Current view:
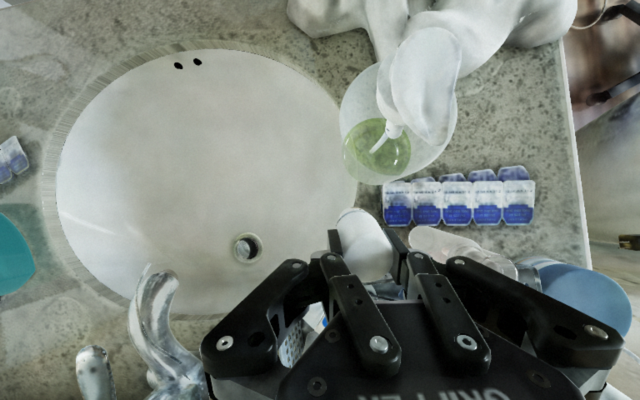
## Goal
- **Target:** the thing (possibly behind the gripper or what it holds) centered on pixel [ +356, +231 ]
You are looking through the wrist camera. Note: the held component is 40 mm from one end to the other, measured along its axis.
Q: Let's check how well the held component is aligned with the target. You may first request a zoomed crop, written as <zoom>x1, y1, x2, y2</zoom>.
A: <zoom>290, 200, 390, 300</zoom>
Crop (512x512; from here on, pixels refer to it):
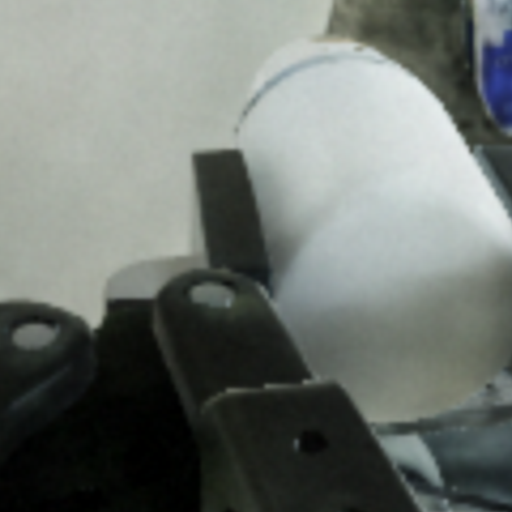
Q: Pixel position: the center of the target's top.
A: (341, 162)
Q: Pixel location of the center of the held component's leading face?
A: (342, 166)
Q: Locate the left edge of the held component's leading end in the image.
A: (227, 170)
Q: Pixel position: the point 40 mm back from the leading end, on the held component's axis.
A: (395, 311)
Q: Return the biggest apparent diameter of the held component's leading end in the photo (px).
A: 231 px
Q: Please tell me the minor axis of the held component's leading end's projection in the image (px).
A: 204 px
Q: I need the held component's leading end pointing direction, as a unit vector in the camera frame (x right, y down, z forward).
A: [-0.01, -0.30, 0.96]
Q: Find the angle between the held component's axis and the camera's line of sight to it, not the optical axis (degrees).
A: 27°
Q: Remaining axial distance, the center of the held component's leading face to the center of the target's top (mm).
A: Hard to tell when looking along the axis: about 1 to 21 mm. A side view would settle it.
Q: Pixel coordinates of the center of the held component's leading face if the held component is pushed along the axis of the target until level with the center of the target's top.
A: (340, 161)
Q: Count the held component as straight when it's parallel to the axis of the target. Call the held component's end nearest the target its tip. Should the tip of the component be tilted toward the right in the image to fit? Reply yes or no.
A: yes
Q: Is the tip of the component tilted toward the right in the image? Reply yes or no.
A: no
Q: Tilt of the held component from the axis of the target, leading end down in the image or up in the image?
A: up
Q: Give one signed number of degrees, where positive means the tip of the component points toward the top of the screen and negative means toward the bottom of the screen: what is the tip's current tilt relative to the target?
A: 17
